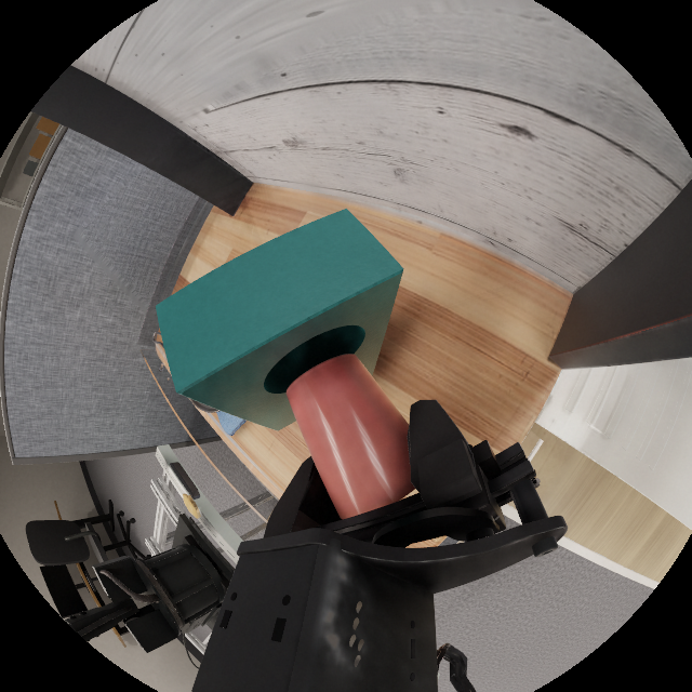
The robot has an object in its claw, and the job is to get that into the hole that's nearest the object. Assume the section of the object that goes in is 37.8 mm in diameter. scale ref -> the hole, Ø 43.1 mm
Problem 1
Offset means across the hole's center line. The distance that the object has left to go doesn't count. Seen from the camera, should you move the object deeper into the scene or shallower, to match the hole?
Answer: Shallower

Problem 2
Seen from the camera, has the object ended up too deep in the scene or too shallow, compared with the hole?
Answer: Too deep
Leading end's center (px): (321, 375)
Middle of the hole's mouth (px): (316, 362)
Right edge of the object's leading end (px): (356, 356)
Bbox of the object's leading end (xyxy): [285, 352, 356, 395]
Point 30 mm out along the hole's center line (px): (359, 432)
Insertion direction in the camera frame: [-0.52, -0.79, 0.33]
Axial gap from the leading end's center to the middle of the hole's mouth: 2.3 mm
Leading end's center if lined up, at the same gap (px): (319, 367)
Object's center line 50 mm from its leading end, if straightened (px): (388, 481)
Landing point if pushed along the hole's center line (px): (318, 371)
